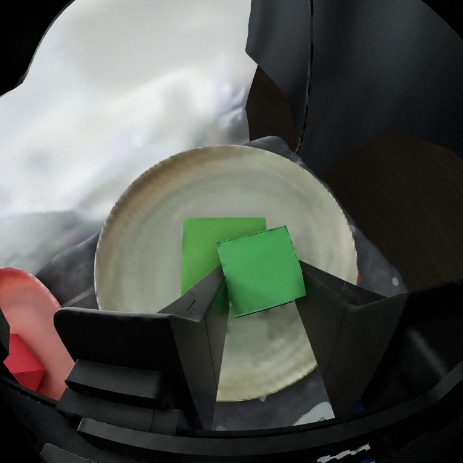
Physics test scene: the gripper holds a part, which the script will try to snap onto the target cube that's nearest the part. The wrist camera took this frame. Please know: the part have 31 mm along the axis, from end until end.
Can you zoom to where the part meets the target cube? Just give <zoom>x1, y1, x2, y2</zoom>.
<zoom>130, 120, 380, 370</zoom>
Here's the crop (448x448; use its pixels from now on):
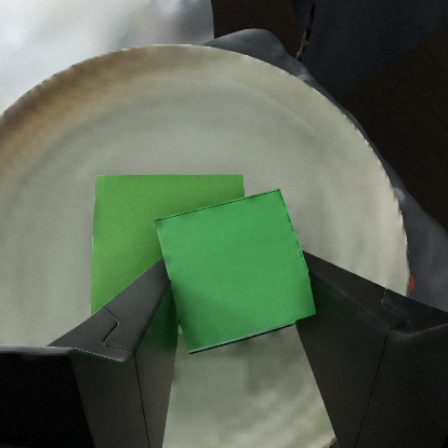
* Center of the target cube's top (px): (170, 245)
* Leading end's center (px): (227, 290)
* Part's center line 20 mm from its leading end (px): (233, 275)
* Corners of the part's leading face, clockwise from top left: (163, 254), (262, 228), (293, 325), (189, 354)
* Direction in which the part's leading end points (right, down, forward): [0.03, 0.38, 0.92]
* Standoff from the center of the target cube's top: 5 mm
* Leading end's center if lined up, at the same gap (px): (169, 240)
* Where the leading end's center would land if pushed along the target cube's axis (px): (225, 293)

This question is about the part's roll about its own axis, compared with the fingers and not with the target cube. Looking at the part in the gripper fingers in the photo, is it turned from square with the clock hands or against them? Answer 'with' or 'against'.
against

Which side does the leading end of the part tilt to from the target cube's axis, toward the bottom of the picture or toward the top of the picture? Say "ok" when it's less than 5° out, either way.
ok

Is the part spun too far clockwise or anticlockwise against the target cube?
anticlockwise

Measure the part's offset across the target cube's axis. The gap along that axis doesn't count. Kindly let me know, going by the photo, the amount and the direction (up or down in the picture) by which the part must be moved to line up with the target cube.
Up, 15 mm

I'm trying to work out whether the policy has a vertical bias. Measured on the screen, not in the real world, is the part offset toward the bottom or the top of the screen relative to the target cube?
Bottom

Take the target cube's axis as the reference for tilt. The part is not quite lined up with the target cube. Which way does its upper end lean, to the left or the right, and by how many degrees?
To the left, 3°

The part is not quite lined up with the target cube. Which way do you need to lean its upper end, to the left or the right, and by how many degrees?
To the right, 3°
